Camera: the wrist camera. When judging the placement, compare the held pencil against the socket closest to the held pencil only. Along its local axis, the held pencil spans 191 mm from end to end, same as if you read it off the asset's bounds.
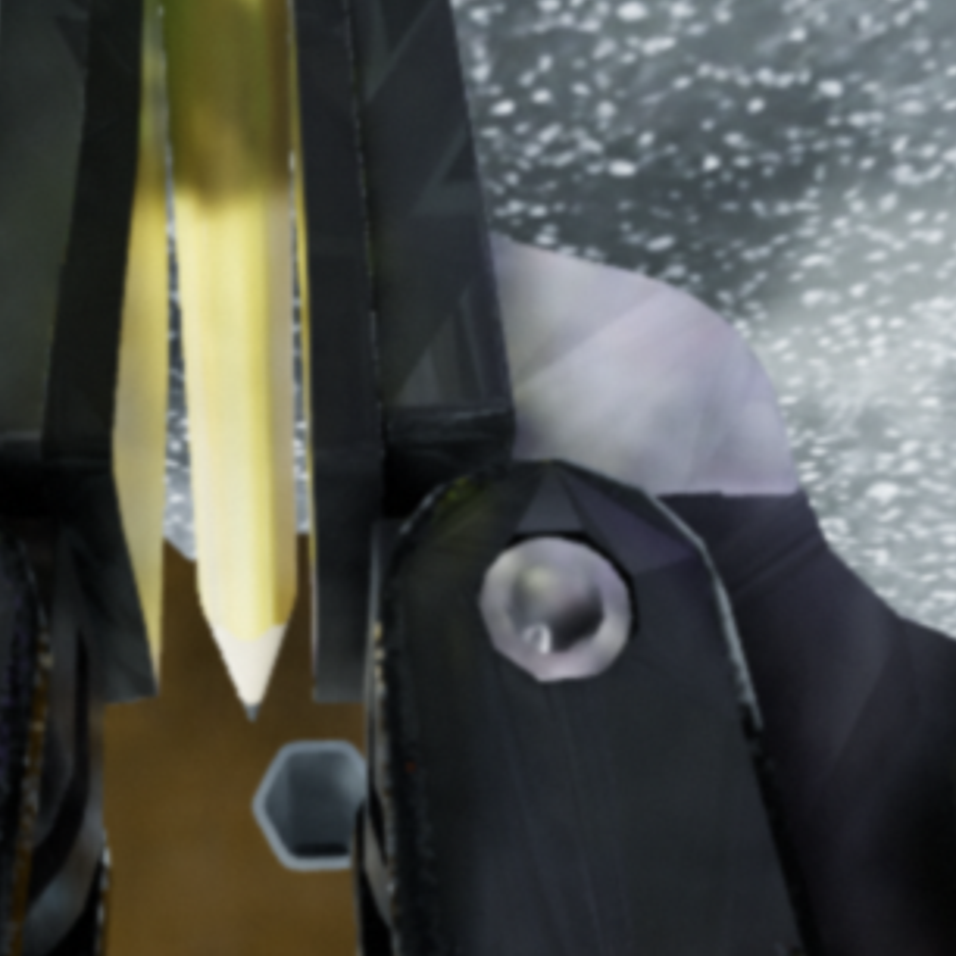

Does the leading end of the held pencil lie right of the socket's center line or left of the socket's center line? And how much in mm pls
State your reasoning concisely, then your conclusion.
Leading end at (253, 718), socket at (319, 803)
Gap along the axis ≈ 5.9 mm
Pushed straight in, it lands at (255, 752)
Its miss has a component of 61.6 px left
Scale that way ≈ 11.98 px/mm
Offset = 61.6 / 11.98 = 5.1 mm
Final answer: 5.1 mm left
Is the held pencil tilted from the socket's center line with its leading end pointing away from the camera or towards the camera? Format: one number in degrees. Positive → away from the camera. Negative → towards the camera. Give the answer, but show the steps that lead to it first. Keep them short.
Leading end at (253, 718)
50 mm back along its center line: (234, 261)
If it were straight, that would be at (225, 324)
The difference has a component of 66.0 px away from the camera
At about 12.28 px/mm, that's 66.0 / 12.28 = 5.4 mm
Its back end leans asin(5.4 / 50) = 6° that way, so its leading end points towards the camera
Final answer: -6
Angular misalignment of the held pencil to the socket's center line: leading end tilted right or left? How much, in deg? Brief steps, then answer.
Leading end at (253, 718)
50 mm back along its center line: (234, 261)
If it were straight, that would be at (225, 324)
The difference has a component of 10.6 px right
At about 15.76 px/mm, that's 10.6 / 15.76 = 0.7 mm
Its back end leans asin(0.7 / 50) = 1° that way, so its leading end points left
Final answer: 1° left
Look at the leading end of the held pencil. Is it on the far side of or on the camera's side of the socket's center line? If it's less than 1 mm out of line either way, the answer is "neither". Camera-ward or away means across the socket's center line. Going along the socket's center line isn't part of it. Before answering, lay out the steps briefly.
Leading end at (253, 718), socket at (319, 803)
Gap along the axis ≈ 5.9 mm
Pushed straight in, it lands at (255, 752)
Its miss has a component of 54.7 px away from the camera
Scale that way ≈ 12.39 px/mm
Offset = 54.7 / 12.39 = 4.4 mm
Final answer: Far side
